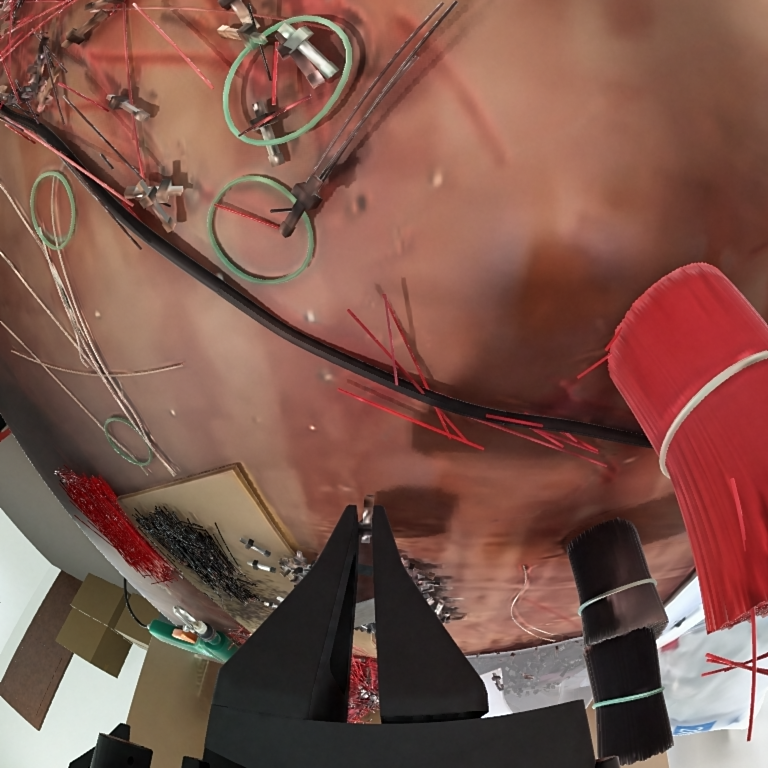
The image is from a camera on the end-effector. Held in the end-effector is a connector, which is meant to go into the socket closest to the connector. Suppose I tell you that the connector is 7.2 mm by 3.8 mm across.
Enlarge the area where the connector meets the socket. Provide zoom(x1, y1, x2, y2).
zoom(300, 490, 420, 610)
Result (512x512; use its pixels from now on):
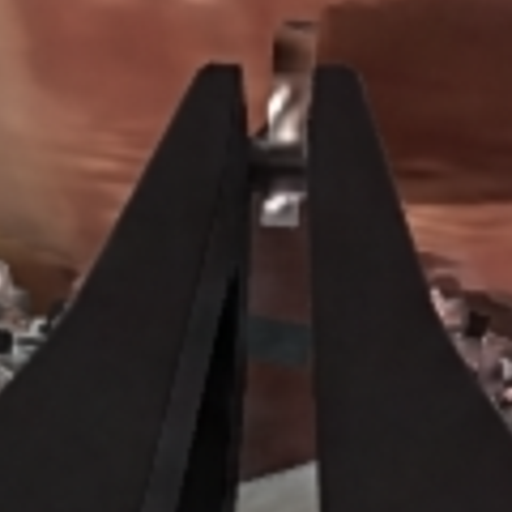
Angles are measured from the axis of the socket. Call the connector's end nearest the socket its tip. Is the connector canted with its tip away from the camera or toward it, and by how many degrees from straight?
Tip toward the camera, 18°
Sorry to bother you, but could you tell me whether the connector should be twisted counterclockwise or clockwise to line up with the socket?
Clockwise
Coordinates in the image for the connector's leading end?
x=279, y=220
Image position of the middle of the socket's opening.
x=266, y=339
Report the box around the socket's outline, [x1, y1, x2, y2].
[218, 310, 313, 369]
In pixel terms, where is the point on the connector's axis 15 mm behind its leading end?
x=291, y=80
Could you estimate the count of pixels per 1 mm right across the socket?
10.5
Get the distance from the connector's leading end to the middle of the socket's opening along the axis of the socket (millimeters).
23
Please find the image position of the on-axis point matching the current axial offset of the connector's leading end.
x=281, y=219
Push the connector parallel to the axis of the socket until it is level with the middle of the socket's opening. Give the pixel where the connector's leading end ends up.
x=264, y=341
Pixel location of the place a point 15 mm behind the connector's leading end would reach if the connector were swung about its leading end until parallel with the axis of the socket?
x=291, y=122
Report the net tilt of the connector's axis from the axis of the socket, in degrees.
18
